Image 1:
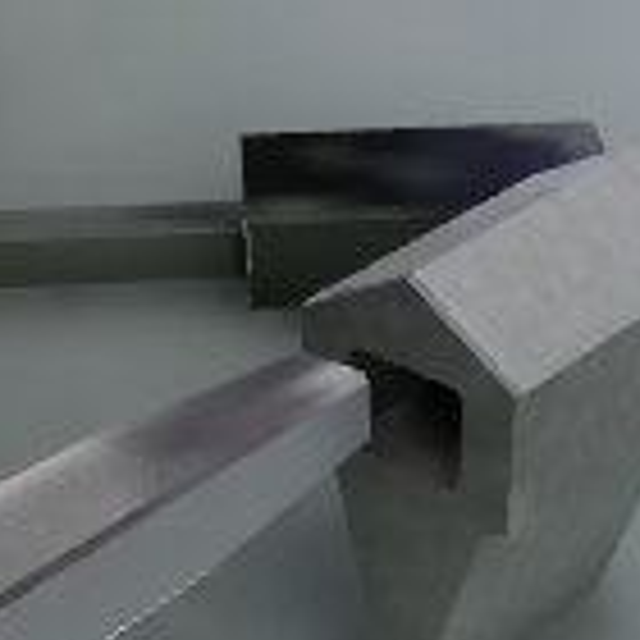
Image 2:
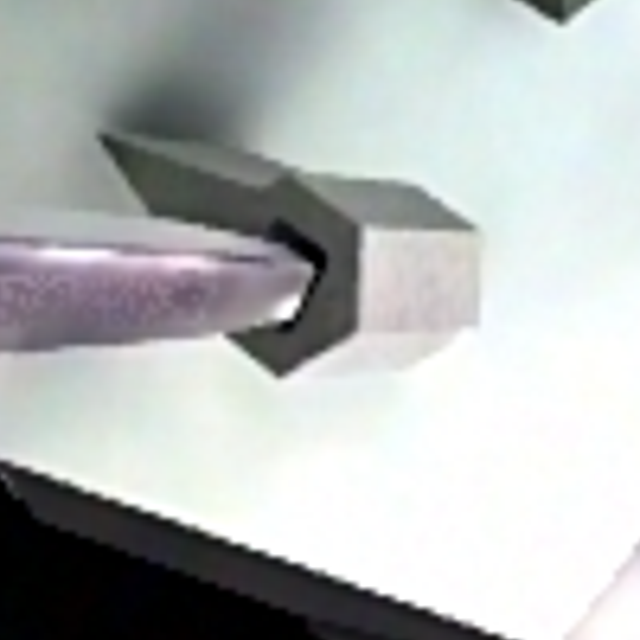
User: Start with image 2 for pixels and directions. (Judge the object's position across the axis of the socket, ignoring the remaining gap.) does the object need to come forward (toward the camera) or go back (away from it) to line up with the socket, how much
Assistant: back, 3.6 mm
